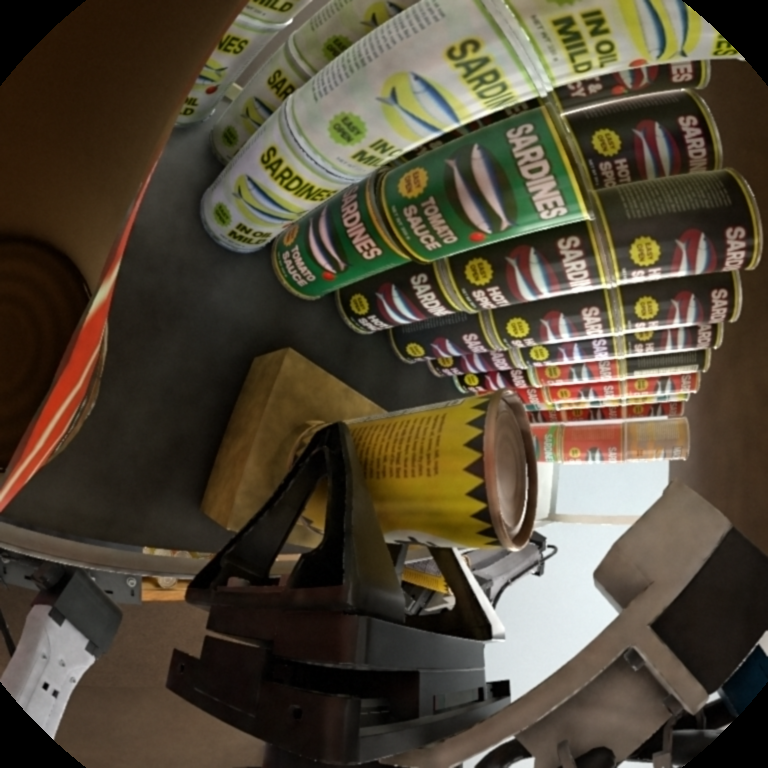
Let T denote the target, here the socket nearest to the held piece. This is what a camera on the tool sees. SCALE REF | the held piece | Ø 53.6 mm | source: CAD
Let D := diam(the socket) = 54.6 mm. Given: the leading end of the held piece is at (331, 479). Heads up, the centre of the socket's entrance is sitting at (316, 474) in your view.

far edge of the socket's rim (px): (353, 481)
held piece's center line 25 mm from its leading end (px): (372, 478)
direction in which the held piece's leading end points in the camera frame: [-0.79, 0.20, 0.58]
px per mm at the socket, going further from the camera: 1.5
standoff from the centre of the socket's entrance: 15.8 mm
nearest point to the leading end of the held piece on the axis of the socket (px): (336, 477)
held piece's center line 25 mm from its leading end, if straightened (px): (370, 486)
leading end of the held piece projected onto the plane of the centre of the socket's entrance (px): (311, 475)
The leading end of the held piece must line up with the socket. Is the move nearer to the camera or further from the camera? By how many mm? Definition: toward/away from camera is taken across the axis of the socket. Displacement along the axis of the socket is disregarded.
2.7 mm further
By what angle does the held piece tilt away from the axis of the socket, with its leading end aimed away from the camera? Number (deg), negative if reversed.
-1.4
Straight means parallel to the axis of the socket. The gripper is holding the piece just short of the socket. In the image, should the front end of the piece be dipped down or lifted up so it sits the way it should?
up
